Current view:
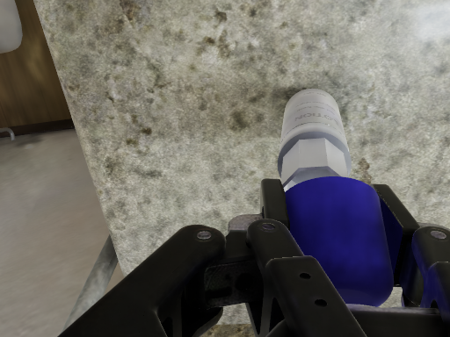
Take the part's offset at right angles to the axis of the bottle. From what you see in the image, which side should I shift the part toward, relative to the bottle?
The left
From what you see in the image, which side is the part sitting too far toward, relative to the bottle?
The right
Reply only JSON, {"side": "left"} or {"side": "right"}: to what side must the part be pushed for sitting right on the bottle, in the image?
{"side": "left"}
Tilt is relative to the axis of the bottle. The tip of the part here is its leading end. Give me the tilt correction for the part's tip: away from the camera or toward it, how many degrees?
Away from the camera, 27°
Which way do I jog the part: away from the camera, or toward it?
away
